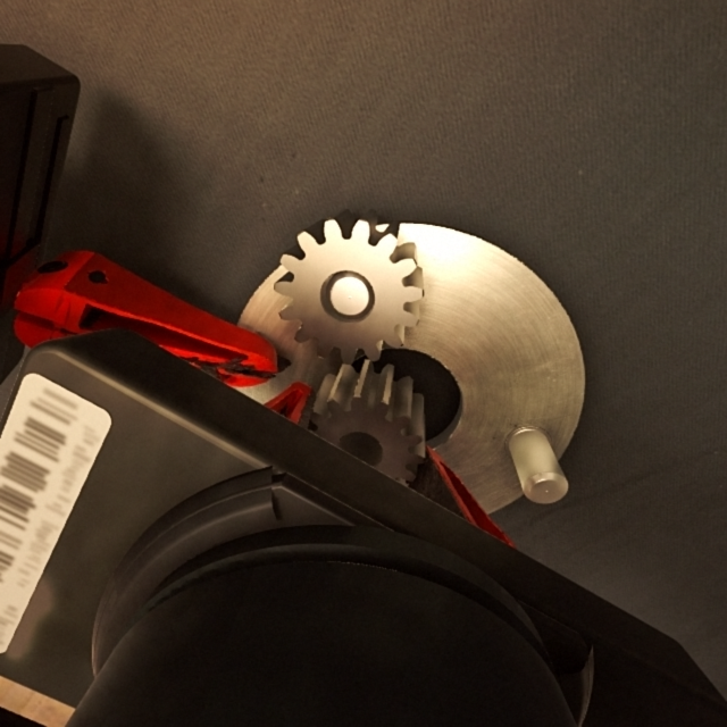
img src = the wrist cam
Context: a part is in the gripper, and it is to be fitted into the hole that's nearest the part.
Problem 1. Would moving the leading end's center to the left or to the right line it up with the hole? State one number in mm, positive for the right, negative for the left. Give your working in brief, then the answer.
Leading end at [369, 408], hole at [396, 406]
Gap along the axis ≈ 4.3 mm
Pushed straight in, it lands at [370, 402]
Its miss has a component of 26.4 px to the left
Scale that way ≈ 2.54 px/mm
Offset = 26.4 / 2.54 = 10.4 mm
Answer: 10.4
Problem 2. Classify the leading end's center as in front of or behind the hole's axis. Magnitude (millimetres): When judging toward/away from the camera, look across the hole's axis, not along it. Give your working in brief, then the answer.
Leading end at [369, 408], hole at [396, 406]
Gap along the axis ≈ 4.3 mm
Pushed straight in, it lands at [370, 402]
Its miss has a component of 0.8 px toward the viewer
Scale that way ≈ 2.13 px/mm
Offset = 0.8 / 2.13 = 0.4 mm
Answer: In front, 0.4 mm
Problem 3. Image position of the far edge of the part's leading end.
[364, 451]
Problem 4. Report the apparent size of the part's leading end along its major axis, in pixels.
110 px
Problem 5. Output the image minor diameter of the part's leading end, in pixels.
91 px
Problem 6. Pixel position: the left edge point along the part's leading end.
[315, 400]
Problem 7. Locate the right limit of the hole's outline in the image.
[461, 415]
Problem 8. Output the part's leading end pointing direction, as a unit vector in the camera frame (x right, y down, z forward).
[0.14, -0.44, 0.88]
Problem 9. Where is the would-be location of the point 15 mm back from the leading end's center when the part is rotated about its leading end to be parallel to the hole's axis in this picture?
[365, 432]
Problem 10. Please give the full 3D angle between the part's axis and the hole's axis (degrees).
1°
